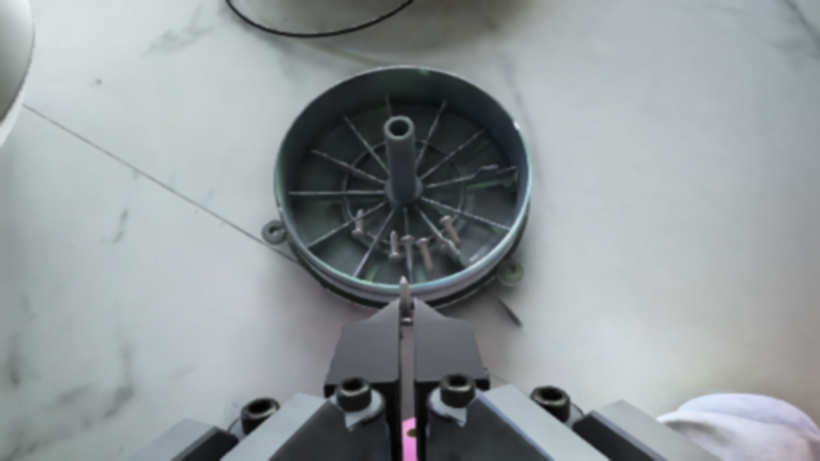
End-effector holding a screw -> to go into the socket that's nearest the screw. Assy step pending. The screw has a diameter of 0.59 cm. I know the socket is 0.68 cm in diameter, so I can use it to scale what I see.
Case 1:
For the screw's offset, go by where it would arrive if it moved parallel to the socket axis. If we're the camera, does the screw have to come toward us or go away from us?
away from us

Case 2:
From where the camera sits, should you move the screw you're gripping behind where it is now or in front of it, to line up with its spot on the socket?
Behind

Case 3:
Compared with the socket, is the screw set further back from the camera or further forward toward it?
Further forward

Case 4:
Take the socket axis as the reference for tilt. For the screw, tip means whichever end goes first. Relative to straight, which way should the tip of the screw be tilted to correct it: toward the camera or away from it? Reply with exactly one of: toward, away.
away

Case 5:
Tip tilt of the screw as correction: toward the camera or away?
As correction, the tip should be tilted 11° away from the camera.

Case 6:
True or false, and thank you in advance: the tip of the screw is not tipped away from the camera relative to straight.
True
